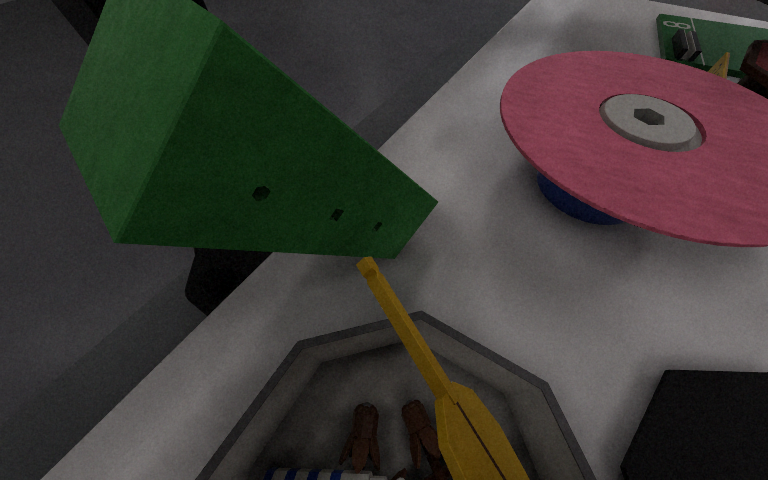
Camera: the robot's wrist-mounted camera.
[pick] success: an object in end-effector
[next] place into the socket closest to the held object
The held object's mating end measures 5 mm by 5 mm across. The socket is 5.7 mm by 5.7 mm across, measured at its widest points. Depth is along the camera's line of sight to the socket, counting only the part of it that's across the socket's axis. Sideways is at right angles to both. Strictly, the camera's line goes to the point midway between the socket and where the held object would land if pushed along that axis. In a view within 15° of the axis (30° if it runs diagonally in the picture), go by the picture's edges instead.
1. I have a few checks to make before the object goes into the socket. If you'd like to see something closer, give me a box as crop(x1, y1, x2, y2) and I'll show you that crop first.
crop(220, 180, 440, 400)
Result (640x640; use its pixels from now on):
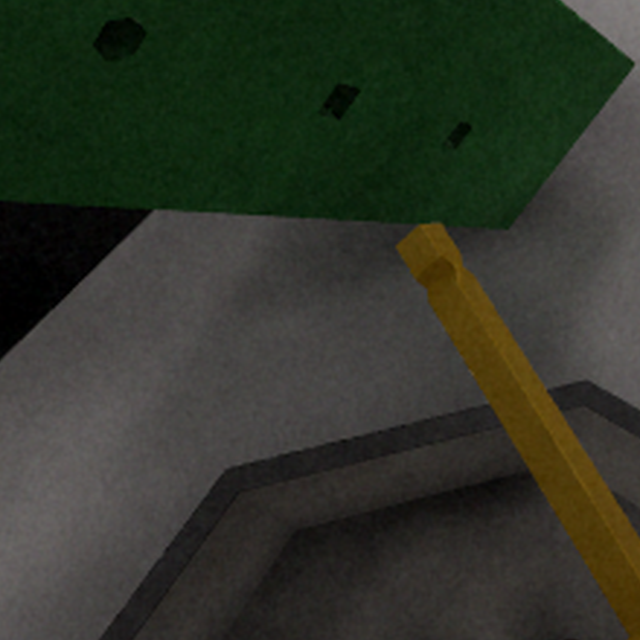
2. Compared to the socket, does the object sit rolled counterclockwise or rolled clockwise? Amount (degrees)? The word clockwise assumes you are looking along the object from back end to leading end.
Hard to tell from this view: probably between 5° clockwise and 30° counterclockwise. I'd look again from closer, or from another side.
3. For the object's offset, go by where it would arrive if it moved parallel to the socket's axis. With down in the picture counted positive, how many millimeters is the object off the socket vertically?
5 mm
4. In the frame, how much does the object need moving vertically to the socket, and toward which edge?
5 mm, toward the top edge
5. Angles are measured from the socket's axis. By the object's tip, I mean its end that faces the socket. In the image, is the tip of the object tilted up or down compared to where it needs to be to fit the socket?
up
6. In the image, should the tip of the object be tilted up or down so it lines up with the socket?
down
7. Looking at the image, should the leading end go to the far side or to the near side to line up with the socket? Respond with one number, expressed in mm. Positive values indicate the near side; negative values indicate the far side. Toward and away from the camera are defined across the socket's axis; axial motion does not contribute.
-4
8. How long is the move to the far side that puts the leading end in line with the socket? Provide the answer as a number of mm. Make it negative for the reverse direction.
4
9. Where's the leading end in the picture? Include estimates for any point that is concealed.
(418, 233)
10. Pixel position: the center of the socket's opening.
(339, 101)
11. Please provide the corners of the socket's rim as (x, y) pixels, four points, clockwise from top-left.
(338, 82), (361, 89), (340, 120), (316, 114)
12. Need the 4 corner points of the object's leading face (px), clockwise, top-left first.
(393, 246), (420, 222), (441, 221), (415, 244)
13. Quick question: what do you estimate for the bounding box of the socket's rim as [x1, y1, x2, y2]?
[316, 82, 361, 120]
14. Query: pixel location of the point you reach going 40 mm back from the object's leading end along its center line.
(599, 528)
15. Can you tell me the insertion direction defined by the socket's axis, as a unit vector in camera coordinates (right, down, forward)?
[-0.68, -0.62, 0.39]
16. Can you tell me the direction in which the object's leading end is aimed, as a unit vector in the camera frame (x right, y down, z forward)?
[-0.52, -0.79, 0.32]
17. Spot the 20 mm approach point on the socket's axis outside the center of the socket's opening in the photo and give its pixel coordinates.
(430, 187)
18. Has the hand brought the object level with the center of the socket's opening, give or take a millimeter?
No
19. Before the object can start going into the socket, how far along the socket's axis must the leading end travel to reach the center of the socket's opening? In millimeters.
25 mm
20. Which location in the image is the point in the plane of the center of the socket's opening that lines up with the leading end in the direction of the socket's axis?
(299, 116)
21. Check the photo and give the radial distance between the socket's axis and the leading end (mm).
7 mm
